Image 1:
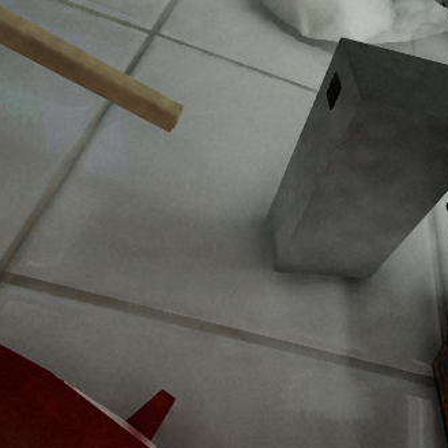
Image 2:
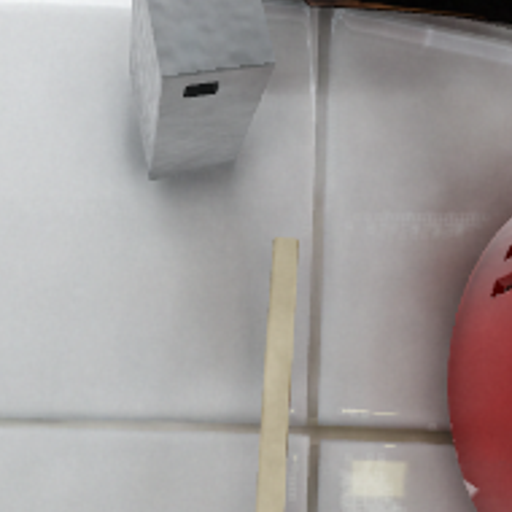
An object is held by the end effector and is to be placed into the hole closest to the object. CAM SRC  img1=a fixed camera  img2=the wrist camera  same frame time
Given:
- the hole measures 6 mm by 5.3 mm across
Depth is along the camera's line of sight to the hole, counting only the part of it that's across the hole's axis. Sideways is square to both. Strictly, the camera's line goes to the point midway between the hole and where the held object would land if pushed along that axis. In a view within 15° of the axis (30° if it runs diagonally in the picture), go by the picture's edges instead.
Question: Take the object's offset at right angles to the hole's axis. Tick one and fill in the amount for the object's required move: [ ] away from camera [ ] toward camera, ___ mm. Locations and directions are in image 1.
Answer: Away from camera, 5 mm

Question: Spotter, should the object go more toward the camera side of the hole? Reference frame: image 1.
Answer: No

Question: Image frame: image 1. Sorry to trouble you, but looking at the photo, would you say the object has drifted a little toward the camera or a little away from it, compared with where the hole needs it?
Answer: toward

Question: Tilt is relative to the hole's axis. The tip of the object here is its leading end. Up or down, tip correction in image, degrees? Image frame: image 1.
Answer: Up 18.5°

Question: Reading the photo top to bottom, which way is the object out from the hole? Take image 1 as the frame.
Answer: Toward the bottom

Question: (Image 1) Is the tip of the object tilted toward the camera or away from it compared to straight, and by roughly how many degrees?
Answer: Toward the camera, 8.5°
